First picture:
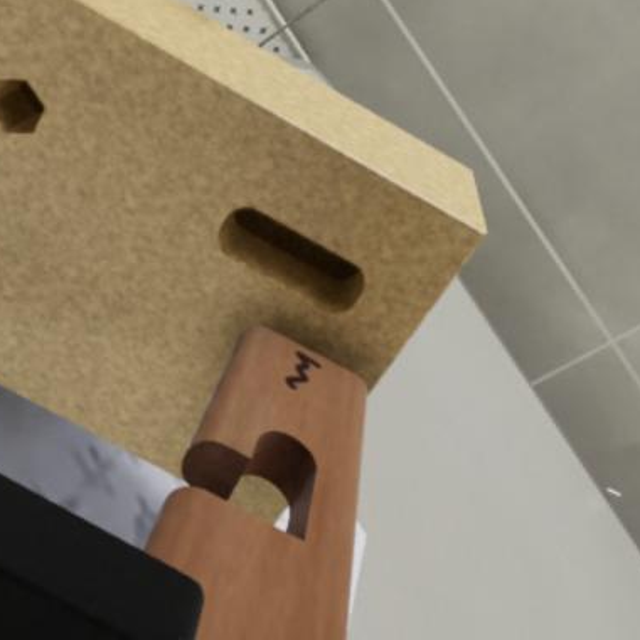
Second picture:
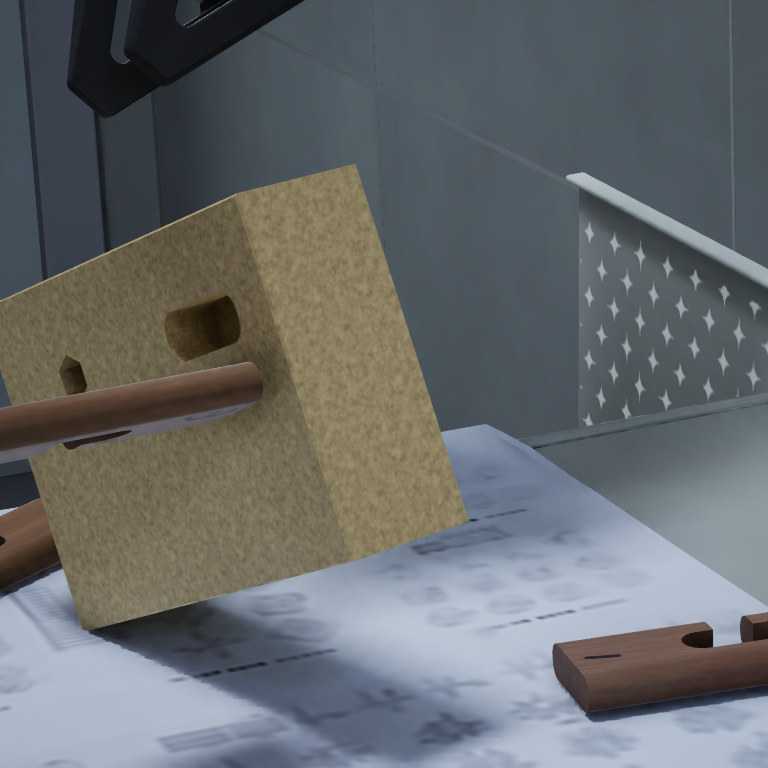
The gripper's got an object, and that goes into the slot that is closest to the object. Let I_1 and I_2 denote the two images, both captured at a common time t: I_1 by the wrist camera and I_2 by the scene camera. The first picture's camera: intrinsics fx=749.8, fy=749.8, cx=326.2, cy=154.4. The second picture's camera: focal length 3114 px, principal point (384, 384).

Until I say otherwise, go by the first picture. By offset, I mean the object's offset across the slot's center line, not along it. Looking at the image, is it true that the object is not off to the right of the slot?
No

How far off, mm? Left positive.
-7.6 mm

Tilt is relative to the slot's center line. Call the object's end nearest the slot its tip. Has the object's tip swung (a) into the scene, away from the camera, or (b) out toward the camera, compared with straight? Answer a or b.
a

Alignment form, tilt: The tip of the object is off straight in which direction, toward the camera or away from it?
The tip is off straight by 6° away from the camera.

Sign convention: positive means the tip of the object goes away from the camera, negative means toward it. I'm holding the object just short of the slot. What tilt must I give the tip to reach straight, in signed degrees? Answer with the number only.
-6

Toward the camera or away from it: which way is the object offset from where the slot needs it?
Away

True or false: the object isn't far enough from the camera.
False

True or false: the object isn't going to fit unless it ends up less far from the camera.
True

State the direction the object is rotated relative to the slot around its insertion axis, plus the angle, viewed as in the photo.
counterclockwise, 3°

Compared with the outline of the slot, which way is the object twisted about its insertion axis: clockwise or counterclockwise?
It's twisted counterclockwise.
